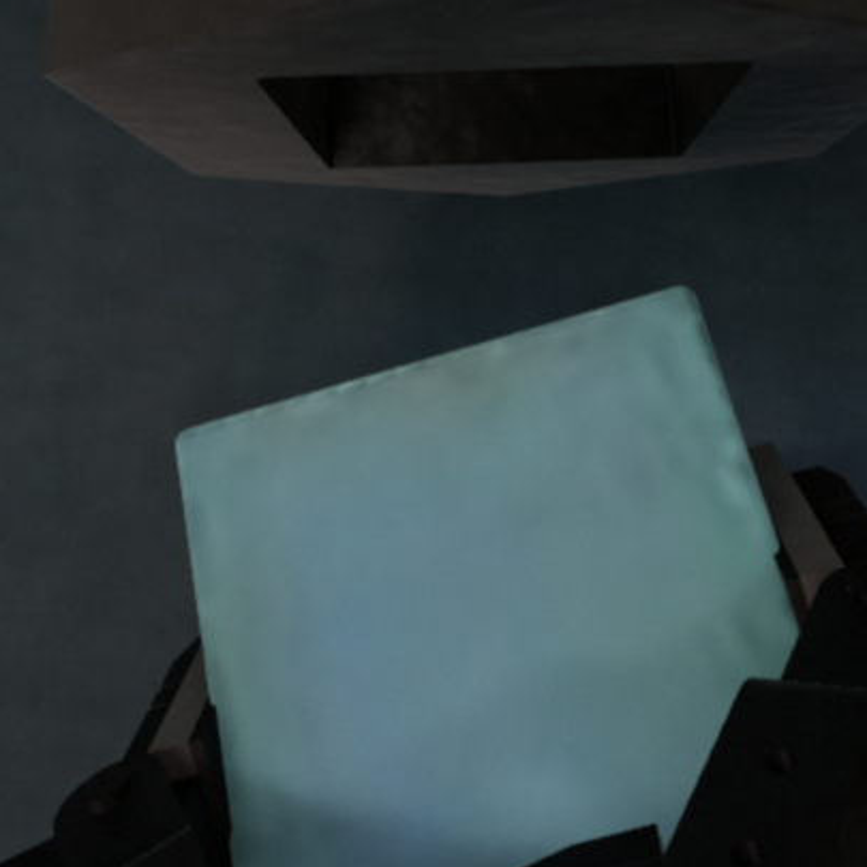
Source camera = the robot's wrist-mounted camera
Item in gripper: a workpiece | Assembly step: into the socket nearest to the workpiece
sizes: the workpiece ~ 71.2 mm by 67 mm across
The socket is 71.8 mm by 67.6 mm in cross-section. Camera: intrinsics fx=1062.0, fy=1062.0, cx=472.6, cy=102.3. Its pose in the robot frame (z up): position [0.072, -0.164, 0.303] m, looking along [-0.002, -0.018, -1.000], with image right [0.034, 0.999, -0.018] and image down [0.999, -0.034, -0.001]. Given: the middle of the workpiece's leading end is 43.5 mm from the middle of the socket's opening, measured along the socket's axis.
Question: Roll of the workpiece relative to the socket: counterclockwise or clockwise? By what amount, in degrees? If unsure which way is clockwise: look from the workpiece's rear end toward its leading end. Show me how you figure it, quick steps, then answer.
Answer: Across its leading end, its midline runs from (260, 445) to (686, 322)
Matched to the socket, that would run from (251, 443) to (684, 327)
So it's rolled about 7° counterclockwise
So: counterclockwise, 7 degrees

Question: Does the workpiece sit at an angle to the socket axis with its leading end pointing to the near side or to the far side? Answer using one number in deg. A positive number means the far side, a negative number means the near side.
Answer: 9

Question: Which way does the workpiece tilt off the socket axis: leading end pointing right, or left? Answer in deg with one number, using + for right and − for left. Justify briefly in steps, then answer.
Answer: Leading end at (470, 385)
50 mm back along its center line: (557, 737)
If it were straight, that would be at (479, 737)
The difference has a component of 77.1 px right
At about 6.96 px/mm, that's 77.1 / 6.96 = 11.1 mm
Its rear end leans asin(11.1 / 50) = 13° that way, so its leading end points left
So: -13

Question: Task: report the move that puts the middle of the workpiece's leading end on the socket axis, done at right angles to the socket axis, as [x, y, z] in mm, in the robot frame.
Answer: [1.2, 6.9, -4.7]

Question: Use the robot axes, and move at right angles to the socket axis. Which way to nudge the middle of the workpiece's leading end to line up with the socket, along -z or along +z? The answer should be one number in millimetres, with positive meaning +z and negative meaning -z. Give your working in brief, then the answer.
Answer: Move right ≈ 6.9 mm, along [0.00, 1.00, -0.01]
Move to the far side ≈ 4.8 mm, along [0.25, -0.01, -0.97]
z: 6.9 × -0.01 + 4.8 × -0.97 = -4.7 mm
So: -4.7

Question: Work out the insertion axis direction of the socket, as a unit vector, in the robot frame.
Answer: [-0.97, 0.00, -0.25]

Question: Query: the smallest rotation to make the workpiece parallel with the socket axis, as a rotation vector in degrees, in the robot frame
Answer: [3, 8, -13]

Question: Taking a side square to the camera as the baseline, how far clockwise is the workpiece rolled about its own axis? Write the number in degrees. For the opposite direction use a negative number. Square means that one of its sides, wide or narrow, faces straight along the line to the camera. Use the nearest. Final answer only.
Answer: -8

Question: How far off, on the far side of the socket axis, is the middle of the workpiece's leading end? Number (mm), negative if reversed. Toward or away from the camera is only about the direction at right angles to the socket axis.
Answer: -4.8

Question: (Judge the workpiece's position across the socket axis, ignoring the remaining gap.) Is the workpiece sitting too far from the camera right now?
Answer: No

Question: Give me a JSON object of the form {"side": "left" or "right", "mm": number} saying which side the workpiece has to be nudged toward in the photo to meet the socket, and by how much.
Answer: {"side": "right", "mm": 6.9}

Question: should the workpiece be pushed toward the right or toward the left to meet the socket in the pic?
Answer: toward the right
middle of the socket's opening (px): (504, 124)
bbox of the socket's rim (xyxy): [253, 60, 756, 169]
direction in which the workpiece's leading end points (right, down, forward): [-0.25, -0.89, 0.39]
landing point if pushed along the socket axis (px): (463, 119)
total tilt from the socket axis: 15 degrees
